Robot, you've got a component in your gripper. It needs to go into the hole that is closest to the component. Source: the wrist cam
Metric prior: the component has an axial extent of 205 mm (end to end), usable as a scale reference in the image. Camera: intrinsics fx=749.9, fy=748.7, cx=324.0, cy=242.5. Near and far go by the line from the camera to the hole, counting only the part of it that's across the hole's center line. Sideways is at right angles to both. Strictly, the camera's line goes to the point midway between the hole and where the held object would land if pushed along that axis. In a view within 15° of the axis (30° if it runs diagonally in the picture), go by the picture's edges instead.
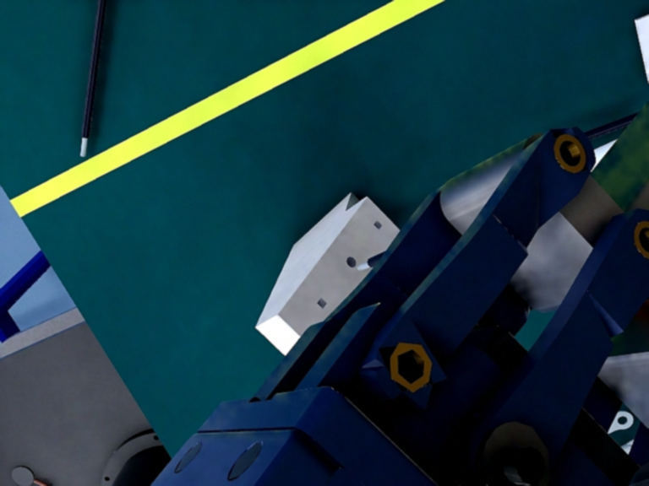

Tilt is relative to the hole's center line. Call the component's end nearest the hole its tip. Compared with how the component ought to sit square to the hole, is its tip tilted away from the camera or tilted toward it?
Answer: Away from the camera

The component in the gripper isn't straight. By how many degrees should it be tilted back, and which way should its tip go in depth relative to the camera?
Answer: 10°, tip toward the camera

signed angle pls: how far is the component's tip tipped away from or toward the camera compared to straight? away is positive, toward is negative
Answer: +10°

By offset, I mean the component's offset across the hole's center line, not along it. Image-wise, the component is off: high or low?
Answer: Low

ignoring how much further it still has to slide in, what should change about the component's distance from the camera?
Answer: make it farther
